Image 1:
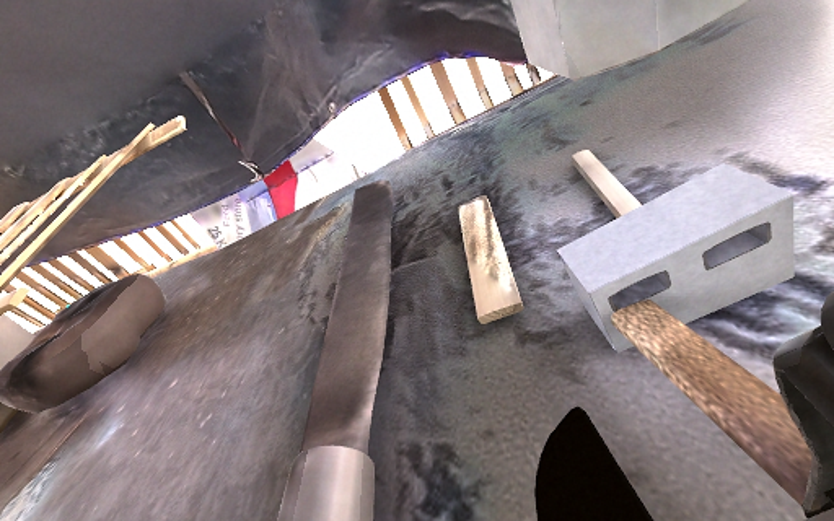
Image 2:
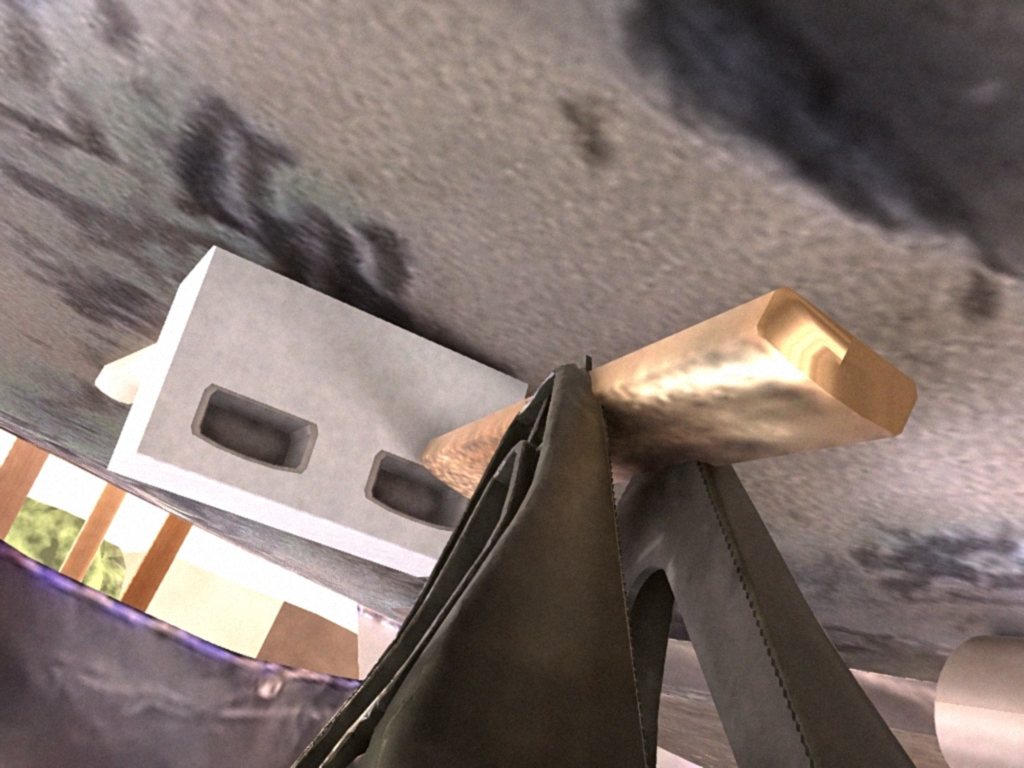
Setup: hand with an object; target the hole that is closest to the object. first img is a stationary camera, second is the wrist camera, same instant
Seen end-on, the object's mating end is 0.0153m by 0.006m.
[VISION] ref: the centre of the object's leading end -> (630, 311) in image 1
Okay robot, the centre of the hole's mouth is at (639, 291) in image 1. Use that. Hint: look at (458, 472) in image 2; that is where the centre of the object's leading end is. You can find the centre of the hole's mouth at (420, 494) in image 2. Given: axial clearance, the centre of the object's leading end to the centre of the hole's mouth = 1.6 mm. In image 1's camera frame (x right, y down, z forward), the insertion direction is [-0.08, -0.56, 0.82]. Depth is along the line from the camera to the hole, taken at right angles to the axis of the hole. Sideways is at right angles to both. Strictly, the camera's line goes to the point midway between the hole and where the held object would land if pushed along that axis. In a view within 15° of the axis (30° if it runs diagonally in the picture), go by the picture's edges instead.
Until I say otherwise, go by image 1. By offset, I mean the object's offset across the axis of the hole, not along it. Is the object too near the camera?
No

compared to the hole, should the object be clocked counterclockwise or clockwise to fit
counterclockwise

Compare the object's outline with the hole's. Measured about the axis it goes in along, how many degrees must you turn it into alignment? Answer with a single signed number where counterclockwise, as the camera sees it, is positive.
+14 degrees

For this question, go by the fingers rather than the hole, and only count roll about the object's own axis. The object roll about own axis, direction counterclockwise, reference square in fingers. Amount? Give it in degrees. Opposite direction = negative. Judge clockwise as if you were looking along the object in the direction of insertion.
-8

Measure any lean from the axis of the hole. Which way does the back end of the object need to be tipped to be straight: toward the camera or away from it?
The back end needs to be tipped away from the camera.

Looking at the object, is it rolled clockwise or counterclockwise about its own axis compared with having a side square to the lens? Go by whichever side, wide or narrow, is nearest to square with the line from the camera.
Clockwise

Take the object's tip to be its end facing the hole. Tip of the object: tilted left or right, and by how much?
Left by 8°

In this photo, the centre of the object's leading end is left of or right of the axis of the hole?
Left

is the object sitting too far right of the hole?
no
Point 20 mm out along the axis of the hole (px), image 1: (678, 333)
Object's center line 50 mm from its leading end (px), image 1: (777, 434)
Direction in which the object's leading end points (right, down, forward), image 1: [-0.16, -0.44, 0.88]
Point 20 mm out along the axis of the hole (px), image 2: (469, 484)
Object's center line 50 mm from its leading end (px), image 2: (562, 443)
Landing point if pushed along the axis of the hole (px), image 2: (454, 473)
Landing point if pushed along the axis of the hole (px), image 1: (628, 308)

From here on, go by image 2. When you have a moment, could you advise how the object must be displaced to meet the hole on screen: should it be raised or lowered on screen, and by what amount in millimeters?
Lowered, 2.3 mm

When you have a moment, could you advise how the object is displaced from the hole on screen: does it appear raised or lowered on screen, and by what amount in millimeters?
Raised, 2.3 mm

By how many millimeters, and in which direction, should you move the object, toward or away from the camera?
7.4 mm toward the camera

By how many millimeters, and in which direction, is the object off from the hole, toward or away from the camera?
7.4 mm away from the camera
